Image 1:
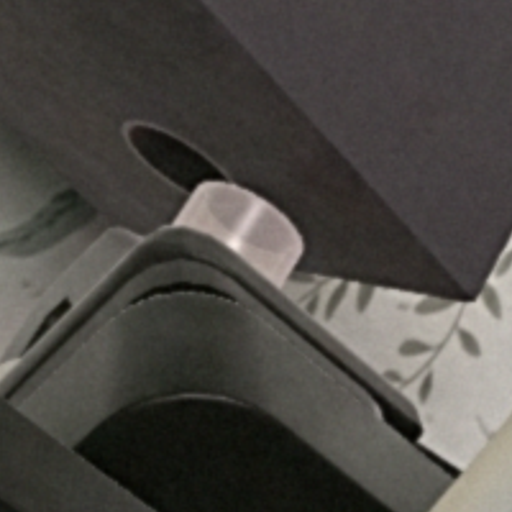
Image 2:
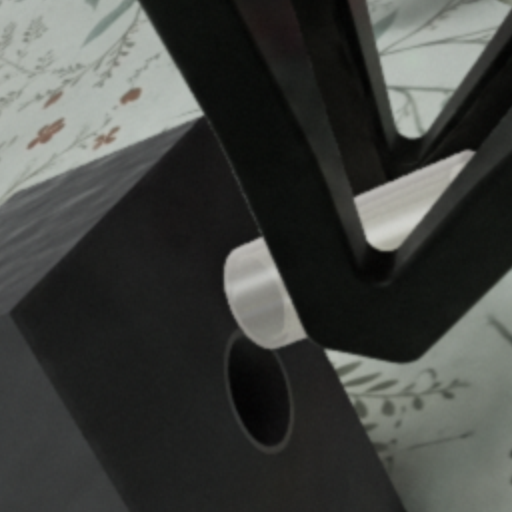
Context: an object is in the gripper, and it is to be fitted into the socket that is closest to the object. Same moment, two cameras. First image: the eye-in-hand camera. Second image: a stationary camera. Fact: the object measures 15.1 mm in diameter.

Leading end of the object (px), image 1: [249, 220]
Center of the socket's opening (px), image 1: [181, 165]
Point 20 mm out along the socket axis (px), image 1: [95, 292]
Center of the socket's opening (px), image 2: [260, 389]
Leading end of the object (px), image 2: [257, 297]
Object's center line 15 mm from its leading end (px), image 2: [346, 262]
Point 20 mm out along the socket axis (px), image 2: [388, 355]
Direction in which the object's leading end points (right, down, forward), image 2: [-0.78, 0.30, 0.55]
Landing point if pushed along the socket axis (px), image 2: [239, 303]
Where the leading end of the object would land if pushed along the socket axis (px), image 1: [262, 200]
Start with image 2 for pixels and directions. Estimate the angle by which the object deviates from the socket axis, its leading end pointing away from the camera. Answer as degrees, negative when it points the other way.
5
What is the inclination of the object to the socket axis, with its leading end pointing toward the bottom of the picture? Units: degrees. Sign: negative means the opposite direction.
4
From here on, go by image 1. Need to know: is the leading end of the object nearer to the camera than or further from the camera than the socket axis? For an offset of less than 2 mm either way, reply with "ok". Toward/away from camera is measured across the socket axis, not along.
Nearer
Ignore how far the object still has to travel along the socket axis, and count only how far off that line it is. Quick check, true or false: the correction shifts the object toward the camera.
False
